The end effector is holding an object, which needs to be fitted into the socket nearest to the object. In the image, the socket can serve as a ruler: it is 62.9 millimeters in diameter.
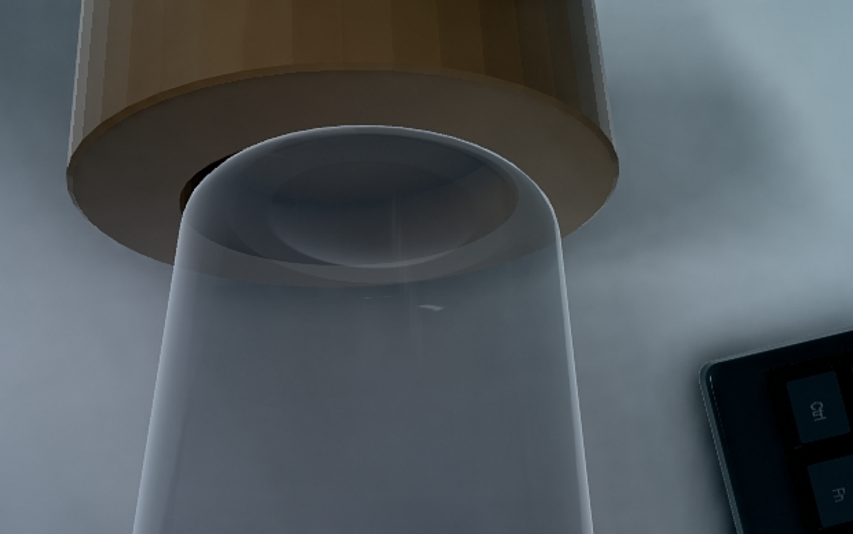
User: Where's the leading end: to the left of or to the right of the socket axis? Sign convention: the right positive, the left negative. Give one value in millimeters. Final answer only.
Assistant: 3.6

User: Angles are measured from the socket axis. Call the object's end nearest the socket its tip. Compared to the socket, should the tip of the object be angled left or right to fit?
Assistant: Left.

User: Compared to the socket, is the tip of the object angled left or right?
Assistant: Right.

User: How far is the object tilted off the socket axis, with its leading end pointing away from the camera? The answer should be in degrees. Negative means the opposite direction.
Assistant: 8

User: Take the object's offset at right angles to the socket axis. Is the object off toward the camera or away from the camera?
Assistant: toward the camera

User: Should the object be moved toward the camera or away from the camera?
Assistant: away from the camera

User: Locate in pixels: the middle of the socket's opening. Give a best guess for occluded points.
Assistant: (352, 212)

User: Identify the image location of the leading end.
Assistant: (373, 221)

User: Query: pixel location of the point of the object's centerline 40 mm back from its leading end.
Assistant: (368, 455)

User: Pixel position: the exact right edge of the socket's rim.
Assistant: (516, 207)

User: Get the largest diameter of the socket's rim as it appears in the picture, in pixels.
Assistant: 339 px

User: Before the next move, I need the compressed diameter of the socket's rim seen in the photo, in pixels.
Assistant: 131 px

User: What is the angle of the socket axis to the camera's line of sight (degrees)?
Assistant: 68°

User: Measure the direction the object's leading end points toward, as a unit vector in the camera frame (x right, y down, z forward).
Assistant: [-0.01, -0.90, 0.44]

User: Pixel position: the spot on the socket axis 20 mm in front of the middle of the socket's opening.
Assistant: (356, 314)

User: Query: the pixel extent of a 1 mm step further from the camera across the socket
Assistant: 2.0

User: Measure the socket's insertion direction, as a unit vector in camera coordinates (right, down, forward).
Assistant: [-0.06, -0.95, 0.30]

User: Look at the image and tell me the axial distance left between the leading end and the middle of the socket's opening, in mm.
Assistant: 7.1 mm

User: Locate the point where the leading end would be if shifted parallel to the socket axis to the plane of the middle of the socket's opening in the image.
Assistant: (371, 183)

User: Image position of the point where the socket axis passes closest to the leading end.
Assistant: (353, 248)
